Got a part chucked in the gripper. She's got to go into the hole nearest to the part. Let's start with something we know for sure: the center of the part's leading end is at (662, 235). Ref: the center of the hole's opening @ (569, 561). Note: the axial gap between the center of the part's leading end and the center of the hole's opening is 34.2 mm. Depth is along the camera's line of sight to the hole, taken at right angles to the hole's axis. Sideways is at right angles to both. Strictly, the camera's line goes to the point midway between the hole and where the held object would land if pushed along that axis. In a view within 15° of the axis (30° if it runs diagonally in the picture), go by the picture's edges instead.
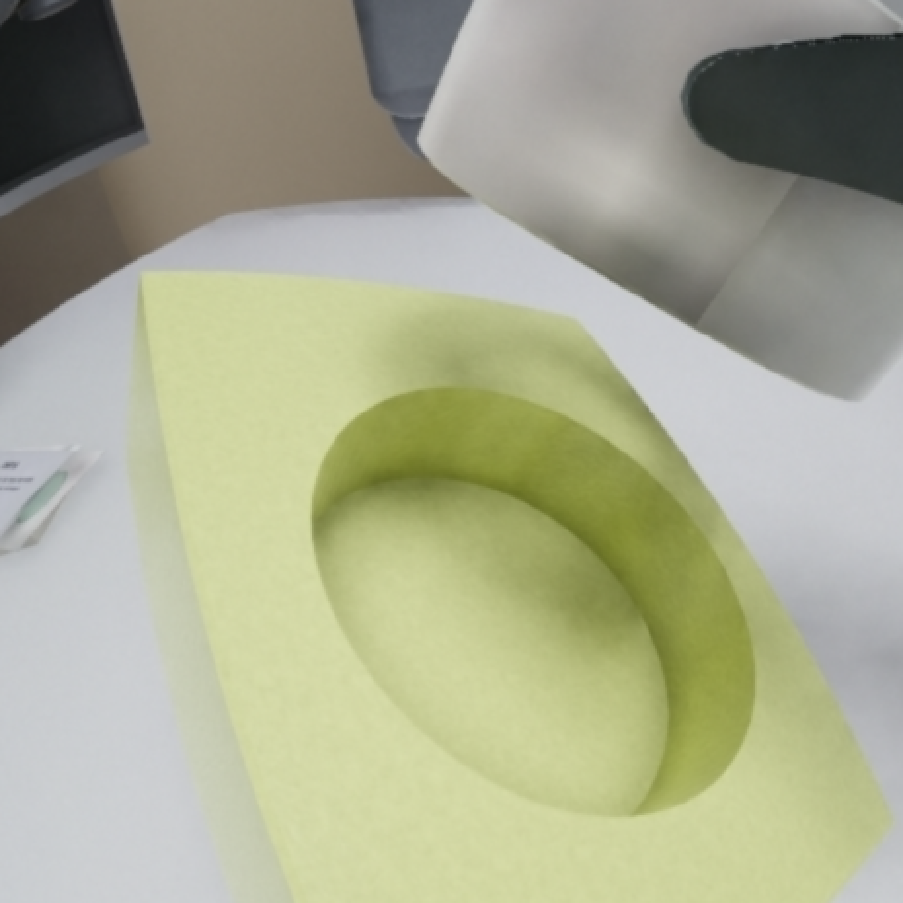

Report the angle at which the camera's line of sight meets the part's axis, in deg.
79.6
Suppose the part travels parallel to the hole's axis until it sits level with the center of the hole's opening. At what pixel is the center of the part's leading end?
(531, 421)
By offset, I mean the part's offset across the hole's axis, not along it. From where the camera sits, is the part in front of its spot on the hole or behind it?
behind
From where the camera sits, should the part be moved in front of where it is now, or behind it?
in front
